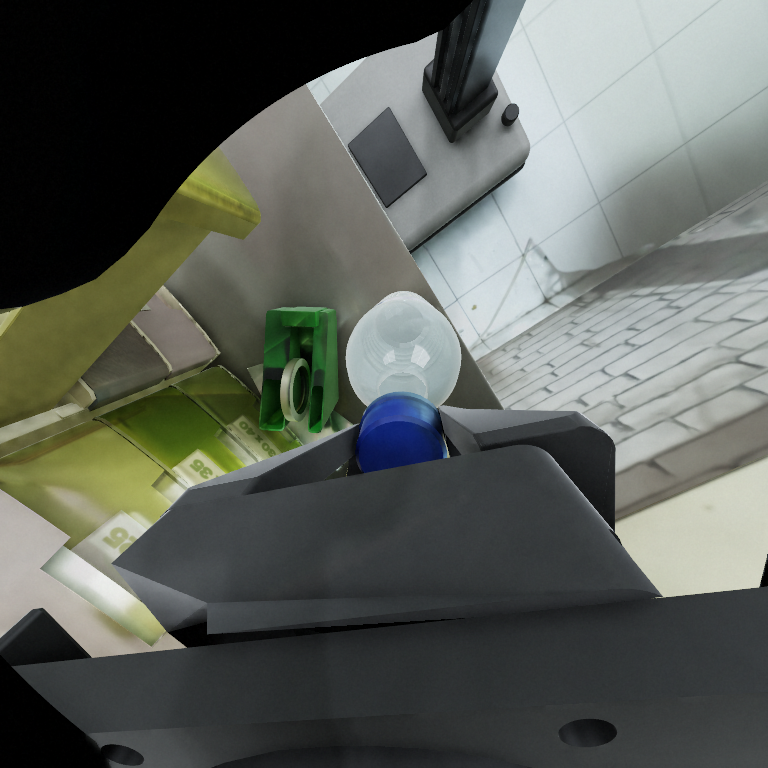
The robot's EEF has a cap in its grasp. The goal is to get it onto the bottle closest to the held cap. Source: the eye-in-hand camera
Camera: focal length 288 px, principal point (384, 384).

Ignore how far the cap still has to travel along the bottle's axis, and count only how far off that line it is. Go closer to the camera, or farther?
Closer.

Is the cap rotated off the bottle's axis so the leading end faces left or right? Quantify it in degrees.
0.8 degrees right

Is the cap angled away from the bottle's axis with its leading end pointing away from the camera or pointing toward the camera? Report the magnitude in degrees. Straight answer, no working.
2.0 degrees toward

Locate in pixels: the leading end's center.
(401, 429)

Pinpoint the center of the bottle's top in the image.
(402, 396)

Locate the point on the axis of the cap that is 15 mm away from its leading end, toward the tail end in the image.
(400, 450)

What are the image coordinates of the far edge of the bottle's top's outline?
(402, 419)

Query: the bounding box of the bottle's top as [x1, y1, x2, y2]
[377, 372, 427, 418]

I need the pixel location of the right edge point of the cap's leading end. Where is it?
(444, 431)

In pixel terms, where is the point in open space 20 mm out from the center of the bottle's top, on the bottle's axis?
(402, 412)

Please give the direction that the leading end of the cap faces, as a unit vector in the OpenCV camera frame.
[0.08, -0.37, 0.93]

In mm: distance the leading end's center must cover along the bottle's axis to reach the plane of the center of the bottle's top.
30.1 mm

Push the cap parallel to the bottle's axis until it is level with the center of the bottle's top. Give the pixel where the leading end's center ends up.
(402, 402)

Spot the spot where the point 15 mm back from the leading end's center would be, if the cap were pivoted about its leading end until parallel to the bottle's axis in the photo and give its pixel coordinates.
(401, 449)

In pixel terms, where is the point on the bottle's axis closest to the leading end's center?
(402, 423)
